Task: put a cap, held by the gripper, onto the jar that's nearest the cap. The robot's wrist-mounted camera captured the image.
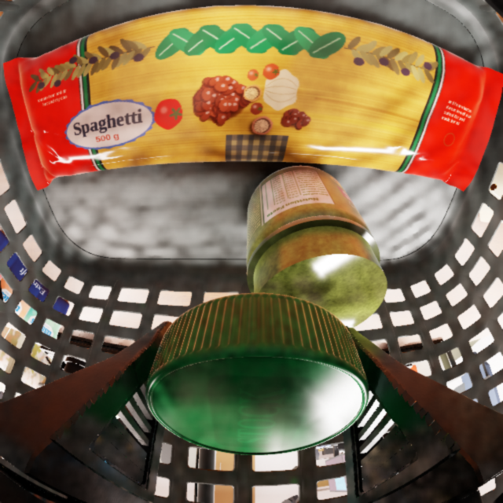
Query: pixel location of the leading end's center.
(257, 371)
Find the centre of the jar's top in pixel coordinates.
(323, 306)
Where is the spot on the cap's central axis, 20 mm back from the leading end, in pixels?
(257, 422)
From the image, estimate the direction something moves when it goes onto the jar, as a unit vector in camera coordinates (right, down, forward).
[0.00, -0.65, 0.76]
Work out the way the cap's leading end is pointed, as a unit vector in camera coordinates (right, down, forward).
[0.02, -0.42, 0.91]
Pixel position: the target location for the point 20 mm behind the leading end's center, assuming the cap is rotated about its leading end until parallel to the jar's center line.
(257, 428)
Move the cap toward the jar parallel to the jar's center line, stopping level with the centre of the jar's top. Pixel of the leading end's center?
(256, 303)
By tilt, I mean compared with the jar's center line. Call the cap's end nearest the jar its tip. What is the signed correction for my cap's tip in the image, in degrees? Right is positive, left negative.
2°
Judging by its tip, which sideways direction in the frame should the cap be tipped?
Right
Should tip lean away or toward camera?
toward
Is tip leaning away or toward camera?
away
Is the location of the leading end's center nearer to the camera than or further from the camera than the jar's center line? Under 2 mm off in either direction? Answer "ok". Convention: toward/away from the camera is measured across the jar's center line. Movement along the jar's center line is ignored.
Nearer
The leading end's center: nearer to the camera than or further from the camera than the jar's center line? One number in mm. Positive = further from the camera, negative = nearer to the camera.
-8.3
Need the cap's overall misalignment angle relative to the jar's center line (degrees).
16°
